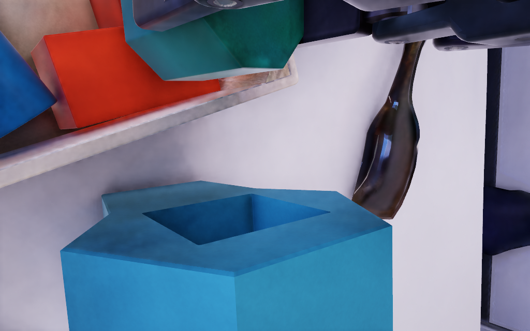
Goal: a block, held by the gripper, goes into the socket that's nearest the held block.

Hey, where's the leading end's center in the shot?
x=219, y=75
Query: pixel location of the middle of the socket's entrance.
x=232, y=212
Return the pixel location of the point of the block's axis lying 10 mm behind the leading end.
x=216, y=41
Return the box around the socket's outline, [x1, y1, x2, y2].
[141, 193, 331, 245]
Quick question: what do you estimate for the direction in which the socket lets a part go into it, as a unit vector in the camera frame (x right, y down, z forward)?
[0.05, 0.99, 0.11]
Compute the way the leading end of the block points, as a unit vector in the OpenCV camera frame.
[0.06, 0.98, 0.17]
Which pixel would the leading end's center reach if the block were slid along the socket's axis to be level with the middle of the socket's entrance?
x=227, y=211
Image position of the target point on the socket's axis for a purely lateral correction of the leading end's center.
x=223, y=74
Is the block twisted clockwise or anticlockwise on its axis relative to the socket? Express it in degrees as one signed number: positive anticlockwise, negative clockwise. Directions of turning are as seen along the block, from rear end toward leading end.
+10
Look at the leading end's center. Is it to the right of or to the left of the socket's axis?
Left
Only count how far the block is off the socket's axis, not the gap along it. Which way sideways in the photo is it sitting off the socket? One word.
left
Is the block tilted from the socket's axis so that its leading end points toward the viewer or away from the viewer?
Away
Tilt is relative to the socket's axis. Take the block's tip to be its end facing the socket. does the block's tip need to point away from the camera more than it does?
no
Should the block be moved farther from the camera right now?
No
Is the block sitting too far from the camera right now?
Yes
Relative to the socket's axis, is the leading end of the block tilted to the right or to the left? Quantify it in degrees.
1 deg right
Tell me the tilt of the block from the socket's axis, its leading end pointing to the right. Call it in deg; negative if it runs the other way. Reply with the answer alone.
+1
